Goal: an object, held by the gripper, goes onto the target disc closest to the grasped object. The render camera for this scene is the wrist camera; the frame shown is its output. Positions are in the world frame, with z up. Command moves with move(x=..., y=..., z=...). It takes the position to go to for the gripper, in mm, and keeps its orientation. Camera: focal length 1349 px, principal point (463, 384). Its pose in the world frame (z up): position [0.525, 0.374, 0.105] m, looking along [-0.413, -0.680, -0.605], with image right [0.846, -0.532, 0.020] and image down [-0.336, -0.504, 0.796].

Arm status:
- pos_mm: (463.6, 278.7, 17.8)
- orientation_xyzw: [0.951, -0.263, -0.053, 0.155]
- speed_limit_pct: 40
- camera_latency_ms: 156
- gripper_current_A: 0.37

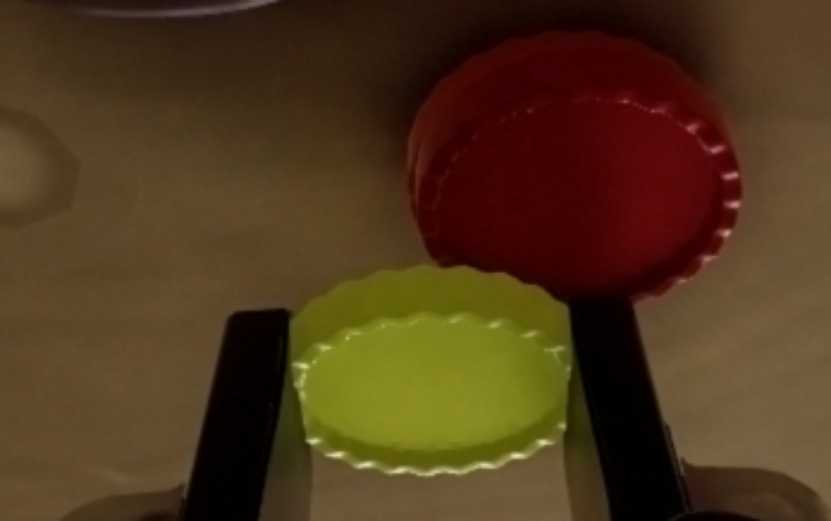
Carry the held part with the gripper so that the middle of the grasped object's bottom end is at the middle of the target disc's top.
move(x=484.0, y=283.8, z=12.8)
